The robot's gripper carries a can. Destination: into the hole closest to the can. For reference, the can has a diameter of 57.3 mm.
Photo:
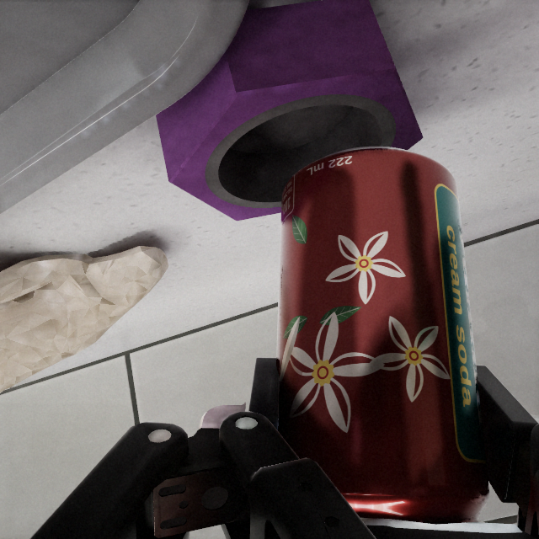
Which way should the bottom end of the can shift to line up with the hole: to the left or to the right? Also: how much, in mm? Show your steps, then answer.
Leading end at [366, 184], hole at [300, 160]
Gap along the axis ≈ 16.0 mm
Pushed straight in, it lands at [353, 145]
Its miss has a component of 54.5 px to the right
Scale that way ≈ 2.9 px/mm
Offset = 54.5 / 2.9 = 18.8 mm
Answer: left, 18.8 mm
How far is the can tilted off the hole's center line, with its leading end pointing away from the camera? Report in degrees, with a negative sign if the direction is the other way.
6
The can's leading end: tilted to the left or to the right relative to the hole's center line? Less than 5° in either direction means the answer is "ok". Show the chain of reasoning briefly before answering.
Leading end at [366, 184]
50 mm back along its center line: [371, 328]
If it were straight, that would be at [414, 324]
The difference has a component of 42.1 px to the left
At about 3.33 px/mm, that's 42.1 / 3.33 = 12.6 mm
Its tail end leans asin(12.6 / 50) = 15° that way, so its leading end points to the right
Answer: right
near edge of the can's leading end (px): [359, 143]
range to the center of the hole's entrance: 18.6 cm
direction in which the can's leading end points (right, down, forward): [0.04, -0.93, 0.36]
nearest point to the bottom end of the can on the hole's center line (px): [312, 199]
